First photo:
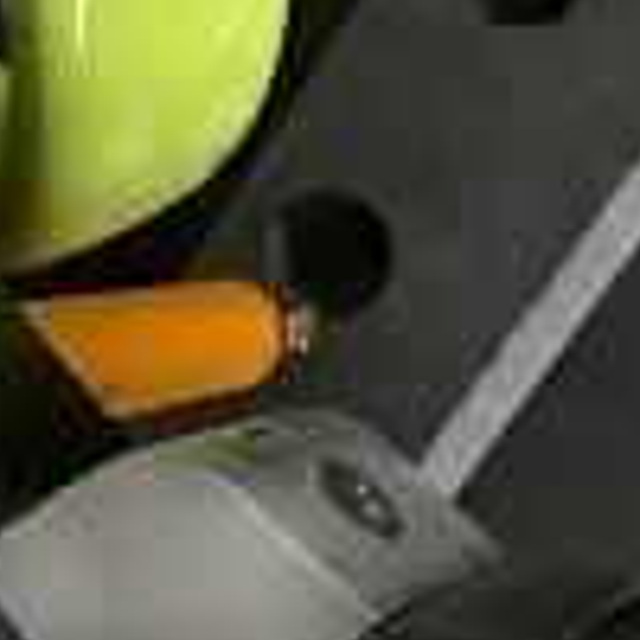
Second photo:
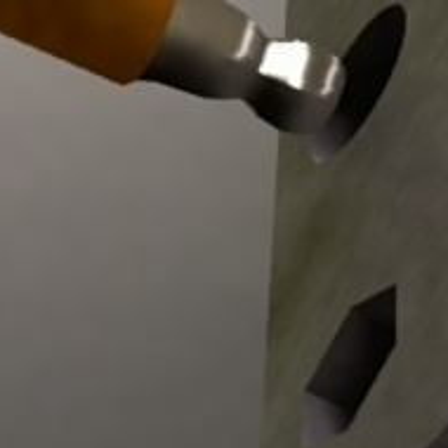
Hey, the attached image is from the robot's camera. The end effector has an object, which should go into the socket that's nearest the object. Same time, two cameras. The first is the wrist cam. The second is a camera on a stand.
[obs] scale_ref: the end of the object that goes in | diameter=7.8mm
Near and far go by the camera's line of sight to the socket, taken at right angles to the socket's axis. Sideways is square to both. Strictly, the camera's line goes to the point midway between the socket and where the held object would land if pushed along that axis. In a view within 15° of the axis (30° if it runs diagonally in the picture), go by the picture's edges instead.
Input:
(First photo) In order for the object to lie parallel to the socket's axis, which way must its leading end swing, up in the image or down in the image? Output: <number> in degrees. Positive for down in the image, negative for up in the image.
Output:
-5
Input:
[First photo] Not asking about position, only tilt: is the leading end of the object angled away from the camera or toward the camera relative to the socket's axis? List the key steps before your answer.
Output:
If it were straight, the object would be seen about 22° from end-on
It's seen about 25° from end-on
Its back end leans 25 - 22 = 3° away from the camera, so its leading end points toward the camera
Answer: toward
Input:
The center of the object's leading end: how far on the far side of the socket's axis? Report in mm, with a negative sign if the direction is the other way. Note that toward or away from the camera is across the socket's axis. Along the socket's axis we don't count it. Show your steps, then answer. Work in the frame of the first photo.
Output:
The first photo: leading end at [294, 321], socket at [328, 255]
The second photo: leading end at [330, 100], socket at [357, 83]
Let g be the gap along the axis, d the offset away from the first photo's camera, and s the offset downward in the first photo
s ≈ 3.7 mm
In the first photo it looks 4.2 mm out along the axis: 0.34 g + 0.94 d - 0.03 s = 4.2
In the second photo it looks 0.8 mm out along the axis: 0.95 g - 0.14 d - 0.27 s = 0.8
Solving: g = 2.4 mm, d = 3.7 mm
Answer: 3.7
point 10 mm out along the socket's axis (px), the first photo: [284, 271]
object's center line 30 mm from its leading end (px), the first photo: [97, 358]
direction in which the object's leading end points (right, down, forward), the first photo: [0.43, -0.11, 0.90]
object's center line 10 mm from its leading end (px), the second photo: [172, 32]
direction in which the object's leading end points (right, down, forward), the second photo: [0.92, 0.34, 0.20]
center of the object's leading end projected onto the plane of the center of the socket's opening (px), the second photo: [366, 120]
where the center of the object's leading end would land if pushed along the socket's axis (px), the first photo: [305, 316]
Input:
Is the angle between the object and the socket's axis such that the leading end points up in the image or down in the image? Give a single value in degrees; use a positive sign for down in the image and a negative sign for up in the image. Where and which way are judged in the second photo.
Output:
-5
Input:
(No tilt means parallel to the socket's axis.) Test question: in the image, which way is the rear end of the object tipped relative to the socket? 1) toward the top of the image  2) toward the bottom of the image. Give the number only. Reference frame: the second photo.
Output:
2
